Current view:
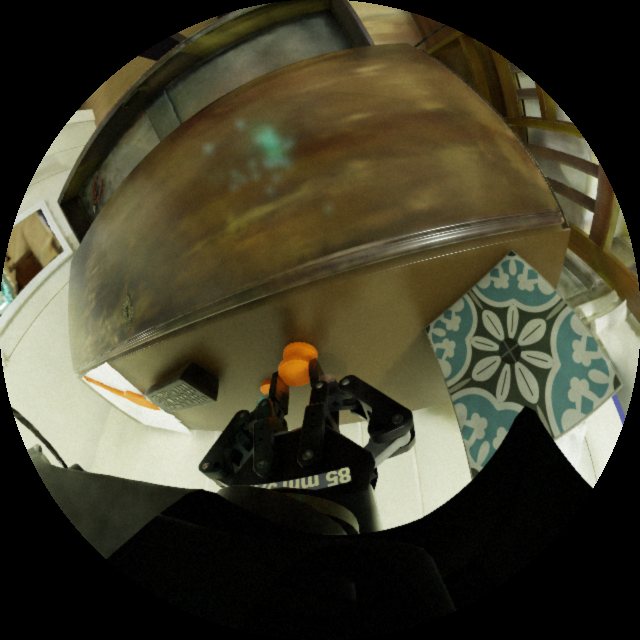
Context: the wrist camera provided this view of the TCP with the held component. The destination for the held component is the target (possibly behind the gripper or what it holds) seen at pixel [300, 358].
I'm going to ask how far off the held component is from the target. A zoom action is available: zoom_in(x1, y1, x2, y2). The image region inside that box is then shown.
zoom_in(250, 300, 350, 400)
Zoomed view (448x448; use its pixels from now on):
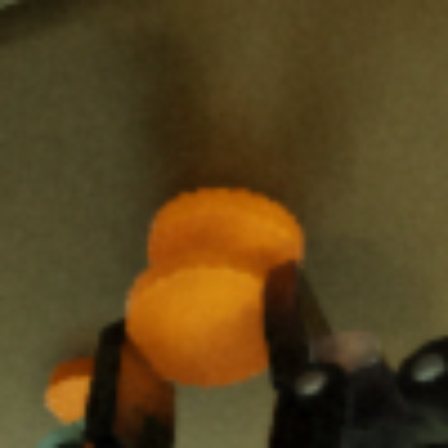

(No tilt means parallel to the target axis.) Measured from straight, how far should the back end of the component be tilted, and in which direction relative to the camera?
13.8°, away from the camera

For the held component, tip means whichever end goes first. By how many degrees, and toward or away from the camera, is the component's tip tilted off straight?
13.8 degrees, away from the camera.

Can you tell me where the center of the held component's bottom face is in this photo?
(207, 309)

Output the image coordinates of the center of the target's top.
(224, 262)

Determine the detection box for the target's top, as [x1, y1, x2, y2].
[147, 212, 301, 306]

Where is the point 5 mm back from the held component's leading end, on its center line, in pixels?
(208, 326)

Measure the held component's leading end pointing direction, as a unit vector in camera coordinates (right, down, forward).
[-0.12, -0.49, 0.86]

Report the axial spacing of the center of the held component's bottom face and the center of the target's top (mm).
12.3

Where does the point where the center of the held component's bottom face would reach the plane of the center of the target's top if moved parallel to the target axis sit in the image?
(212, 260)

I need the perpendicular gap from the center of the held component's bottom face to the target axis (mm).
2.5
